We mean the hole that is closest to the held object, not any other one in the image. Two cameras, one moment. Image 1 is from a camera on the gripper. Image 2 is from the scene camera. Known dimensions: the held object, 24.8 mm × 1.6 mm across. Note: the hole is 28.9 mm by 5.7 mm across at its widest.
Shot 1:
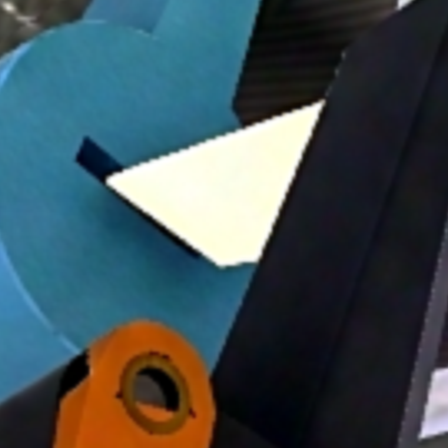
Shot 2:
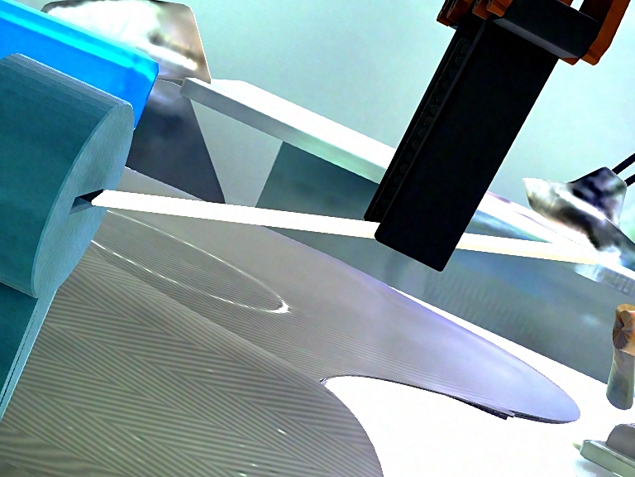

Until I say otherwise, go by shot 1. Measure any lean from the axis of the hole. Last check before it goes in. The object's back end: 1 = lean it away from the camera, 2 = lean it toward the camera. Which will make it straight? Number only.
1
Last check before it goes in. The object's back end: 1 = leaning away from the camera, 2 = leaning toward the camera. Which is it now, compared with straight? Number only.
2
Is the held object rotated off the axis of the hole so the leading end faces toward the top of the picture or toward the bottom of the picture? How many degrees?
3.4° up
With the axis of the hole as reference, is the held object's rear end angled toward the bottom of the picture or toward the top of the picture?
Down
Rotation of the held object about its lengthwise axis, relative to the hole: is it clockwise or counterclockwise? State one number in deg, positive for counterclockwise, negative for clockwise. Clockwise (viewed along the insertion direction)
-0.8
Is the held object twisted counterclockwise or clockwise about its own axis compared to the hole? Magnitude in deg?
0.8° clockwise
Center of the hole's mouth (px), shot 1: [142, 199]
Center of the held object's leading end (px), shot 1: [166, 222]
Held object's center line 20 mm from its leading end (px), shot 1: [223, 206]
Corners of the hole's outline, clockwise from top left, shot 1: [85, 134], [206, 235], [196, 260], [74, 160]
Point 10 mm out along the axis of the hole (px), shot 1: [181, 181]
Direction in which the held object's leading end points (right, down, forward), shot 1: [-0.48, 0.10, 0.87]
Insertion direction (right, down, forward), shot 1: [-0.68, 0.26, 0.68]
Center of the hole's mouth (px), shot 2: [86, 201]
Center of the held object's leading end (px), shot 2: [98, 197]
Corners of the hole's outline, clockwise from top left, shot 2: [75, 197], [103, 188], [97, 205], [68, 215]
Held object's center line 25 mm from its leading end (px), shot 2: [183, 207]
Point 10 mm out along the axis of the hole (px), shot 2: [117, 215]
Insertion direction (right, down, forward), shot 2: [-0.91, -0.41, 0.02]
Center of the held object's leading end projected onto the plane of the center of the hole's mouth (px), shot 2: [87, 192]
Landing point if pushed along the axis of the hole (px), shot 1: [152, 228]
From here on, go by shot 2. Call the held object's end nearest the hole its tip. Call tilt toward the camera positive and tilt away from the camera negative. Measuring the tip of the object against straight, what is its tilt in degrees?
+4.3°
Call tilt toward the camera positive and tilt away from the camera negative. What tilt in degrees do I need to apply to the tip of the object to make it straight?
-4.3°
